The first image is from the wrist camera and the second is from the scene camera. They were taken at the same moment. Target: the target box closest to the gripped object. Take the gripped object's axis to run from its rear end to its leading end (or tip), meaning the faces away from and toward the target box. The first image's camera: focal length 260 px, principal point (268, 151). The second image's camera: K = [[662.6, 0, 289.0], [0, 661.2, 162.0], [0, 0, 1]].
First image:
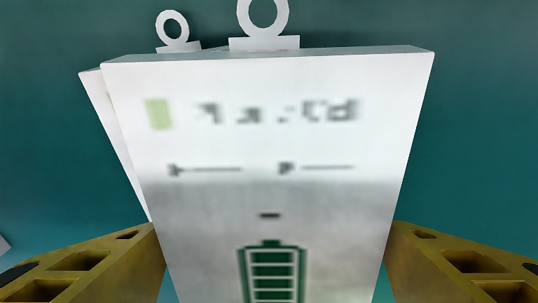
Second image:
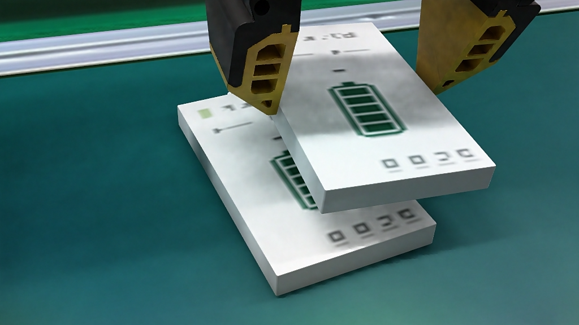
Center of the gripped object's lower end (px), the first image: (272, 227)
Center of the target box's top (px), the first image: (215, 201)
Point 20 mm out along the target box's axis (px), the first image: (203, 232)
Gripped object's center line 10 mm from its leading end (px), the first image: (271, 247)
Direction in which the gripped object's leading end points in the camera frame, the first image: [0.02, -0.48, 0.88]
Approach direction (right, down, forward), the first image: [0.08, -0.47, 0.88]
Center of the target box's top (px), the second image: (294, 158)
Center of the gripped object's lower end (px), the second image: (348, 112)
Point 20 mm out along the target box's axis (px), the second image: (295, 125)
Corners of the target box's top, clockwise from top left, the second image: (175, 104), (306, 76), (438, 223), (276, 277)
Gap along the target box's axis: 19.6 mm
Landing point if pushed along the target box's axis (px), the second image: (345, 144)
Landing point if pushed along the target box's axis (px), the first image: (275, 196)
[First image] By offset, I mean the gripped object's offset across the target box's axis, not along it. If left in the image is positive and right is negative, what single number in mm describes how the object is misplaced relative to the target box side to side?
-26.4 mm
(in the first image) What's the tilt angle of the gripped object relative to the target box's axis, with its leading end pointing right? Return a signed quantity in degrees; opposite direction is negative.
-3
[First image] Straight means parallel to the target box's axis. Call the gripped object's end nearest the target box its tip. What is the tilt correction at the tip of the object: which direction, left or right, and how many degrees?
Right, 3°
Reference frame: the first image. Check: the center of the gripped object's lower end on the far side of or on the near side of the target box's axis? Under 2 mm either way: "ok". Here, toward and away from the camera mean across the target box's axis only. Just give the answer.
Near side
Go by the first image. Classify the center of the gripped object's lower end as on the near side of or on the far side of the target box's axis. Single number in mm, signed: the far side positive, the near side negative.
-11.6
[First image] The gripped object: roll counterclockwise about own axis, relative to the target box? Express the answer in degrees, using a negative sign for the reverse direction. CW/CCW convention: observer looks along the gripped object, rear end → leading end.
-7
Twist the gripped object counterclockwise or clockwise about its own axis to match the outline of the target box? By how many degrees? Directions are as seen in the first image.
Counterclockwise, 7°
